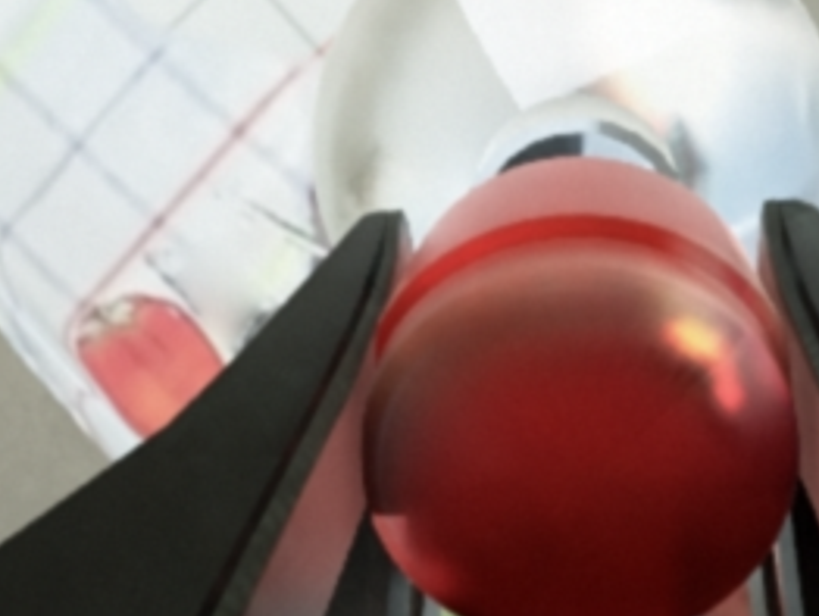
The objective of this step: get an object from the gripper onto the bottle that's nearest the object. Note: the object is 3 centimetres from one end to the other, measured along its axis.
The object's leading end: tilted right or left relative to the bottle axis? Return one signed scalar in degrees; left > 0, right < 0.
0

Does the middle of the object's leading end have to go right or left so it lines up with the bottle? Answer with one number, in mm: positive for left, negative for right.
0.3

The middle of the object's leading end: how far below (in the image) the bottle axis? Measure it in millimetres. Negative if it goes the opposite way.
1.6

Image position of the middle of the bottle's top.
x=577, y=227

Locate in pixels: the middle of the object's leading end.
x=580, y=325

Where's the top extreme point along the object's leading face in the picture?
x=580, y=152

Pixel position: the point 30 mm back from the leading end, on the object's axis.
x=580, y=482

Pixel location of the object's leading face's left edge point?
x=402, y=322

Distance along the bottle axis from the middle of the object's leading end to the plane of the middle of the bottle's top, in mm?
Unclear from nearly end-on: probably 21 to 35 mm. A look from the side would help.

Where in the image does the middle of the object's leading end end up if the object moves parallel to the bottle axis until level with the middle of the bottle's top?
x=580, y=242
